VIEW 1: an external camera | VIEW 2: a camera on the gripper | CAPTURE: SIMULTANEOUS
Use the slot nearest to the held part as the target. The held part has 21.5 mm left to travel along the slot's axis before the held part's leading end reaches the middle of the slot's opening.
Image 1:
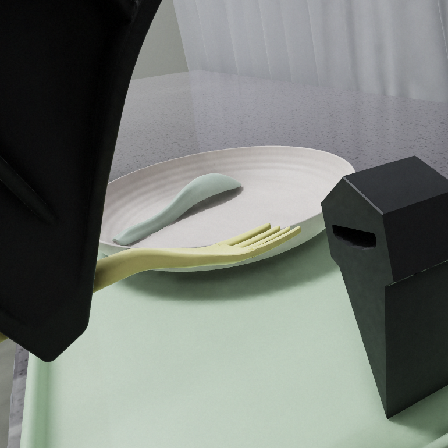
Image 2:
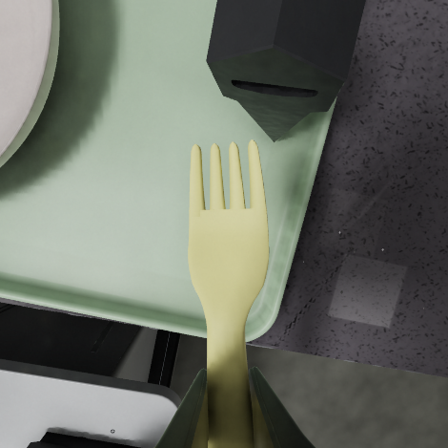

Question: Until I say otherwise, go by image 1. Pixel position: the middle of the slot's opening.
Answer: (353, 238)

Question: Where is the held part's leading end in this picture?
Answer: (285, 228)

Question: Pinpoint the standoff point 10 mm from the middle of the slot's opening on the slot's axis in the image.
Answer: (330, 246)

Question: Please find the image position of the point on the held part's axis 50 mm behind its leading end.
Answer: (162, 287)

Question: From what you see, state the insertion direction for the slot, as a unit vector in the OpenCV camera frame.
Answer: [0.88, -0.25, 0.40]

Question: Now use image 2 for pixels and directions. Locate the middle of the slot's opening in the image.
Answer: (273, 90)

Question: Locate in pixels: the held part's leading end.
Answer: (224, 142)

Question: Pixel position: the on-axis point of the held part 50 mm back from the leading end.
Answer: (230, 293)

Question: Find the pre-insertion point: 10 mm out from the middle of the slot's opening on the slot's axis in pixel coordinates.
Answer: (266, 120)

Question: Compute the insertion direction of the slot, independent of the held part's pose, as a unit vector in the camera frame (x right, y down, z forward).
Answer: [0.20, -0.97, -0.10]

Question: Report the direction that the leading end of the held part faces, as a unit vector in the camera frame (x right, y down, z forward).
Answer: [-0.04, -0.99, -0.12]

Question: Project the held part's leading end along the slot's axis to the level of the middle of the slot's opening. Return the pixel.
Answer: (237, 72)

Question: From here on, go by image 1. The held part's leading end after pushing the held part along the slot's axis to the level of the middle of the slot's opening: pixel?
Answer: (333, 212)

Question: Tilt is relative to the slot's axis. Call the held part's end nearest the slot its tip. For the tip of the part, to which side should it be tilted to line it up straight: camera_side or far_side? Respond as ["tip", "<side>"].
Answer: ["tip", "camera_side"]

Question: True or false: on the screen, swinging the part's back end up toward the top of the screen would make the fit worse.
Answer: False

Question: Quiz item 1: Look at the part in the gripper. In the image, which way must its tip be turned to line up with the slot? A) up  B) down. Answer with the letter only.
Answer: B

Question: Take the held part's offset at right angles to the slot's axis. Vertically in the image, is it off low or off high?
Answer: High

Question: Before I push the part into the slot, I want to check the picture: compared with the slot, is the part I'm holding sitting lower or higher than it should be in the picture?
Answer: higher

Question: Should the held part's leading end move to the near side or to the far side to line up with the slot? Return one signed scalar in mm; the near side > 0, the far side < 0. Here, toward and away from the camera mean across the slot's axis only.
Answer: 8

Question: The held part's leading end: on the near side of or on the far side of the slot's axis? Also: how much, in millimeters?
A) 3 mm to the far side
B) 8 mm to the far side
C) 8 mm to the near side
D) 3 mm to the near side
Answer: B

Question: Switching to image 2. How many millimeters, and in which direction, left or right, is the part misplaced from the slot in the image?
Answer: 12 mm, left
